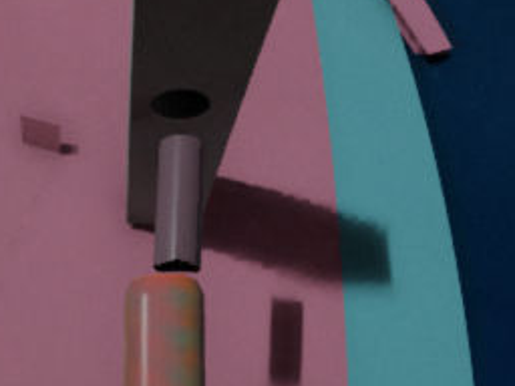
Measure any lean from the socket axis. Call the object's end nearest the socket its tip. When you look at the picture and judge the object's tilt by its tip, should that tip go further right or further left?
The tip should go further left.
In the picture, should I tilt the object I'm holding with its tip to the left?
Yes
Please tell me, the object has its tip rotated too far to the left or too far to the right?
Too far to the right.
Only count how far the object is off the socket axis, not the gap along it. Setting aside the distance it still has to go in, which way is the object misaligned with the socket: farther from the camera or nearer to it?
Nearer
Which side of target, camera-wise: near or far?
Near.
